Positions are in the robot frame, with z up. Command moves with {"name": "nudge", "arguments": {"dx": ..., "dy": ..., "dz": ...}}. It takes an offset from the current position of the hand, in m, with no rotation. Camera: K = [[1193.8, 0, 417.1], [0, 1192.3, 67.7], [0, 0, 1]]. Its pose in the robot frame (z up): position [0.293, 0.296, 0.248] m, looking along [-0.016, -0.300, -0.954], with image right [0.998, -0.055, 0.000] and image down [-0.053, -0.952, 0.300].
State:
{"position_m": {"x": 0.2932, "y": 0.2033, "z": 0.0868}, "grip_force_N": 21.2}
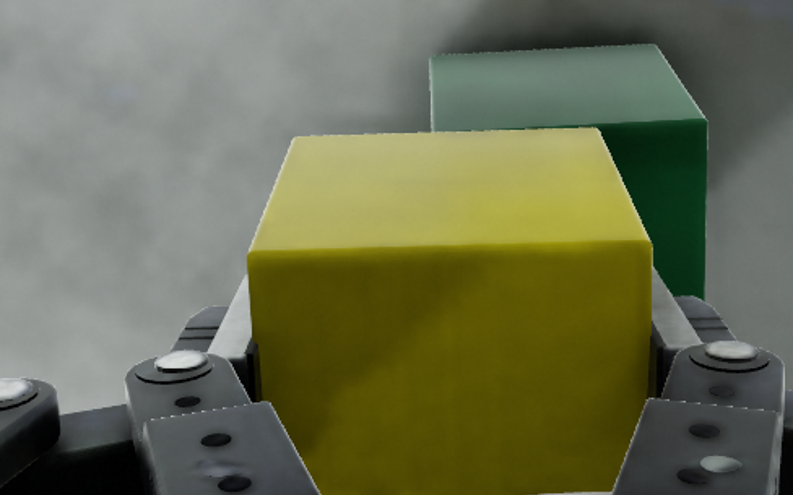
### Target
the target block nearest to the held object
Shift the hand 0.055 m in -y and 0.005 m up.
{"name": "nudge", "arguments": {"dx": 0.0000, "dy": -0.0550, "dz": 0.0050}}
